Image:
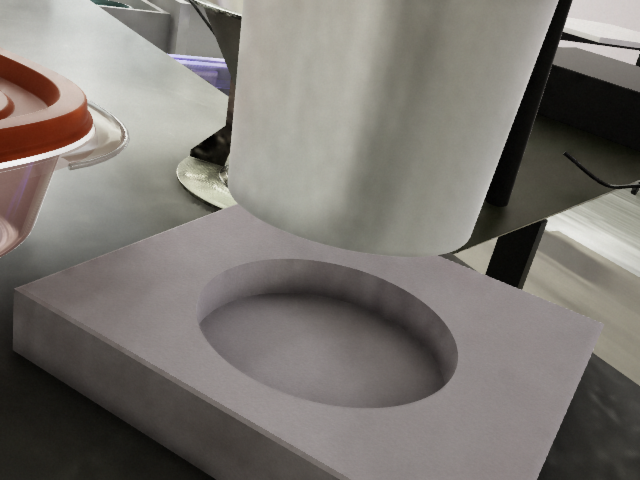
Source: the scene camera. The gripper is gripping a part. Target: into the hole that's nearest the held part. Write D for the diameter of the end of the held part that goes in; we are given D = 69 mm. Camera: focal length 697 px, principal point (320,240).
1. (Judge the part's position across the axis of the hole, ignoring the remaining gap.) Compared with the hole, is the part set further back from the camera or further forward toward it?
Further back
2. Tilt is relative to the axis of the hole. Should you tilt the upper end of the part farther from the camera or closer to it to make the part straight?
closer
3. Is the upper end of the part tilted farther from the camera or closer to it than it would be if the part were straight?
farther
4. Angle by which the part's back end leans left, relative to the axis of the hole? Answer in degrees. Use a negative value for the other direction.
+1
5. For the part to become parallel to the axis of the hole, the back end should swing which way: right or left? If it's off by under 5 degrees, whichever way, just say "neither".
neither
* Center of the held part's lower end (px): (348,208)
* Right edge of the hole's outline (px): (457,352)
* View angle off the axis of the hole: 59 degrees
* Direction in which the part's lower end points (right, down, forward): [-0.20, 0.92, 0.35]
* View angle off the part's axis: 73 degrees
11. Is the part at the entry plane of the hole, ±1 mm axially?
No
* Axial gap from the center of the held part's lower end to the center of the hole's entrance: 31.3 mm
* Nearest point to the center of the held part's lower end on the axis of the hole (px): (352,221)
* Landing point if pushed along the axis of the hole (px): (325,305)
